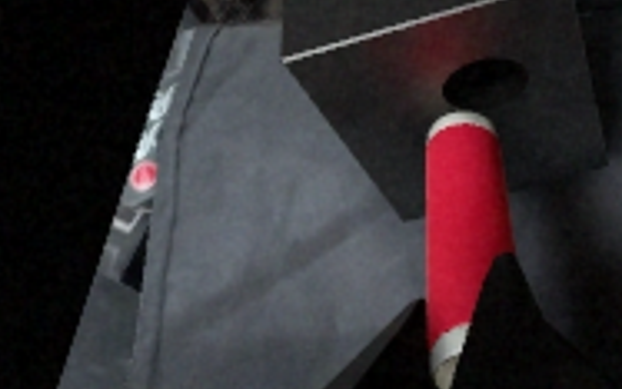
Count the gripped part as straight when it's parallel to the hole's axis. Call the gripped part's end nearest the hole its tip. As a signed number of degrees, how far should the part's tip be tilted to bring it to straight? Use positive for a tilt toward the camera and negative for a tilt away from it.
+17°
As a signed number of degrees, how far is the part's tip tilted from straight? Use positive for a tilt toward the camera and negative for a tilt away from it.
-17°
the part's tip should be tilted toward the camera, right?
yes
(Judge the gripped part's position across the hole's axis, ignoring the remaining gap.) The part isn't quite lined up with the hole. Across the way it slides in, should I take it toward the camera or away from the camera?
toward
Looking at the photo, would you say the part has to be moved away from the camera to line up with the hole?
No
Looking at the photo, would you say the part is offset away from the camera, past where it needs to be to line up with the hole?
Yes
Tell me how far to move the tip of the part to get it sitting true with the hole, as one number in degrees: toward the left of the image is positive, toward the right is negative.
4°
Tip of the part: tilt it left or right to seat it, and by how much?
Left by 4°
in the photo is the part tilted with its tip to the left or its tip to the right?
right
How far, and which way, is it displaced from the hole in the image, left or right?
8.1 mm left
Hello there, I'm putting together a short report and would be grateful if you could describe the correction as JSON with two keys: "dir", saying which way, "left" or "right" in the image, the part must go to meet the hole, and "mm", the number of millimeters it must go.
{"dir": "right", "mm": 8.1}
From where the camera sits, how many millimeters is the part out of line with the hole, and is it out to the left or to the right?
8.1 mm, to the left
